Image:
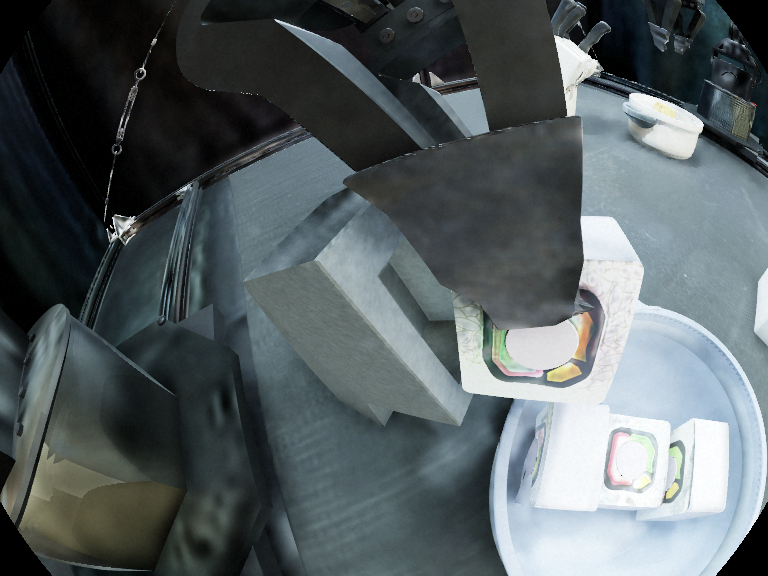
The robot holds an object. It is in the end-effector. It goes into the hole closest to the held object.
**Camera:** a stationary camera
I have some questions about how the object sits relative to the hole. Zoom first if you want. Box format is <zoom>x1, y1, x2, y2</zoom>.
<zoom>280, 100, 650, 470</zoom>
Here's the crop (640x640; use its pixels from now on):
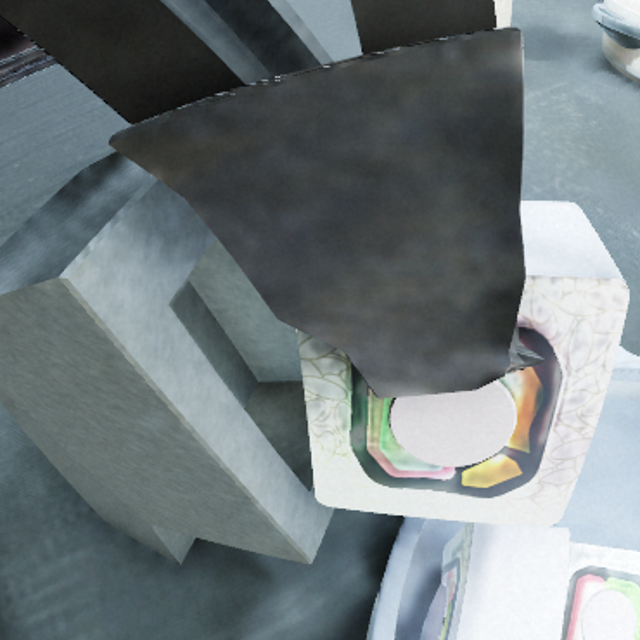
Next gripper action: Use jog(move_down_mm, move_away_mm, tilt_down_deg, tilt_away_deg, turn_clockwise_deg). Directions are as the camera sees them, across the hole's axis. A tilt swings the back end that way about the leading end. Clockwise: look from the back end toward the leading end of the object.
jog(-1.5, -0.9, -6, -17, -12)
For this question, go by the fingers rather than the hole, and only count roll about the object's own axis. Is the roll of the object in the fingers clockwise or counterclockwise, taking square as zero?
counterclockwise
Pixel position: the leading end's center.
(324, 358)
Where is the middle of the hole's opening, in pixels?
(283, 350)
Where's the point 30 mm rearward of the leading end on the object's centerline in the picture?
(534, 369)
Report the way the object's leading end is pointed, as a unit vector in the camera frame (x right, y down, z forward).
[-0.88, -0.03, 0.48]
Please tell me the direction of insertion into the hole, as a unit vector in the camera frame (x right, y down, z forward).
[-0.70, 0.08, 0.71]
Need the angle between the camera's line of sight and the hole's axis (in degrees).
56°
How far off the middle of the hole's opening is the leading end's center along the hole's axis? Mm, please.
6 mm
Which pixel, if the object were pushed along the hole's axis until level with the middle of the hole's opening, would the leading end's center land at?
(287, 360)
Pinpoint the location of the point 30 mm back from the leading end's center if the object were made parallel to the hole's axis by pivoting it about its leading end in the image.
(537, 345)
